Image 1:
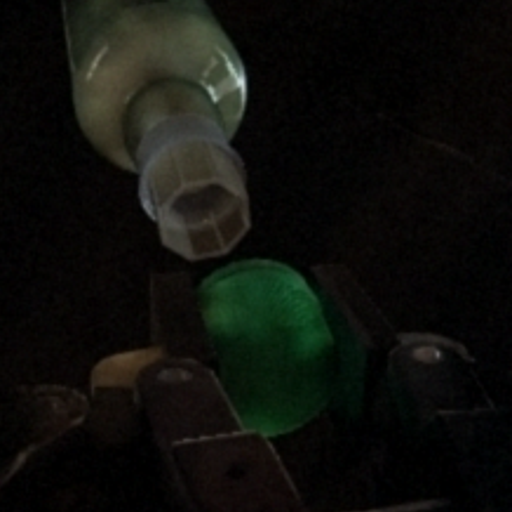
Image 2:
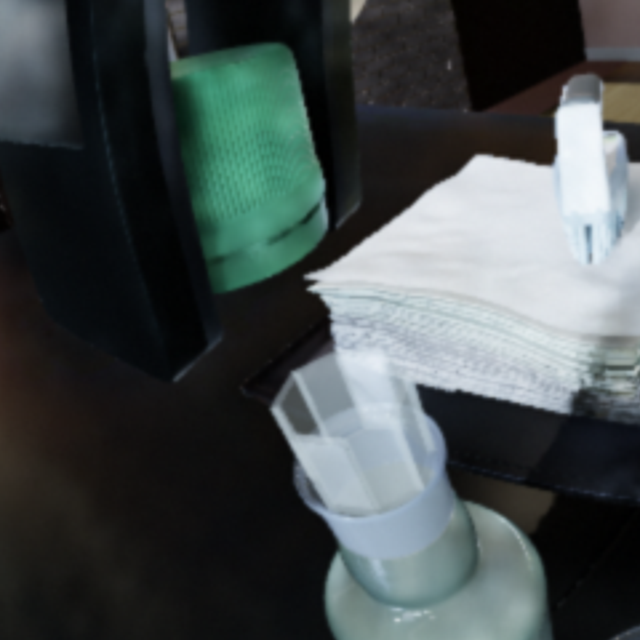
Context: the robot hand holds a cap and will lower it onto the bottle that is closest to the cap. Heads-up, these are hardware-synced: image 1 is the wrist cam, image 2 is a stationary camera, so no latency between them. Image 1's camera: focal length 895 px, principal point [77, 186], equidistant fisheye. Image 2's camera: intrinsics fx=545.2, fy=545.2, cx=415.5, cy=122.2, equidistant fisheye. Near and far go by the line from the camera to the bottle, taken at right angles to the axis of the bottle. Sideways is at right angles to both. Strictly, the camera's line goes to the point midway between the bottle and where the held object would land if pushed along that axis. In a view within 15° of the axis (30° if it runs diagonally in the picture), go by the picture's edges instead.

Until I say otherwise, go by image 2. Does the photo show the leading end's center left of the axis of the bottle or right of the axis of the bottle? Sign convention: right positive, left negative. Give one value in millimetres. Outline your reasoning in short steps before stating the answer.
Leading end at [226, 241], bottle at [339, 393]
Gap along the axis ≈ 27.3 mm
Pushed straight on, it lands at [297, 406]
Its miss has a component of 43.5 px left
Scale that way ≈ 7.01 px/mm
Offset = 43.5 / 7.01 = 6.2 mm
=> -6.2
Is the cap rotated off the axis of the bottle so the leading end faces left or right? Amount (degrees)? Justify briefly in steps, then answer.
Leading end at [226, 241]
20 mm back along its center line: [181, 75]
If it were straight, that would be at [171, 78]
The difference has a component of 10.5 px right
At about 8.96 px/mm, that's 10.5 / 8.96 = 1.2 mm
Its back end leans asin(1.2 / 20) = 3° that way, so its leading end points left
=> 3° left
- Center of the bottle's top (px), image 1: [204, 219]
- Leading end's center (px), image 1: [249, 315]
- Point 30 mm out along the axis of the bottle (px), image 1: [233, 304]
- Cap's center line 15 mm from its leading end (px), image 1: [264, 363]
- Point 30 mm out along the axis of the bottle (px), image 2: [269, 206]
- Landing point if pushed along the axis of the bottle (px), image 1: [221, 238]
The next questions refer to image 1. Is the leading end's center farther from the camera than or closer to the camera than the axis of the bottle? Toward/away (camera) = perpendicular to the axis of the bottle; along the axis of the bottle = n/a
Farther
